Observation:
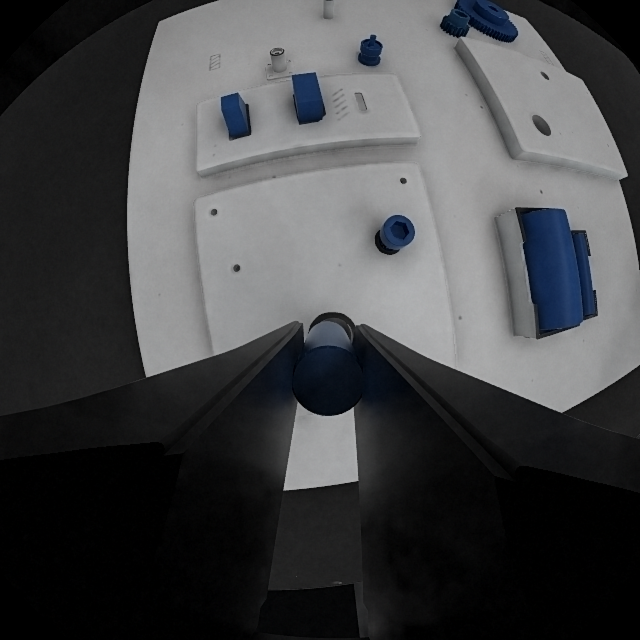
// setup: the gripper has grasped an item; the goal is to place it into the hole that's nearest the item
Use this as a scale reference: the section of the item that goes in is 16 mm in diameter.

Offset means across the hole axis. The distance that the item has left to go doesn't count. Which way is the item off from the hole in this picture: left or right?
left

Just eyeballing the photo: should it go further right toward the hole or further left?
It should go further right.

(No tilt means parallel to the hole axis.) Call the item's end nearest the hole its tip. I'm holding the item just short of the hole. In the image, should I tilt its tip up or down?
Down

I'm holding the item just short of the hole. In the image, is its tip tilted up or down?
Up
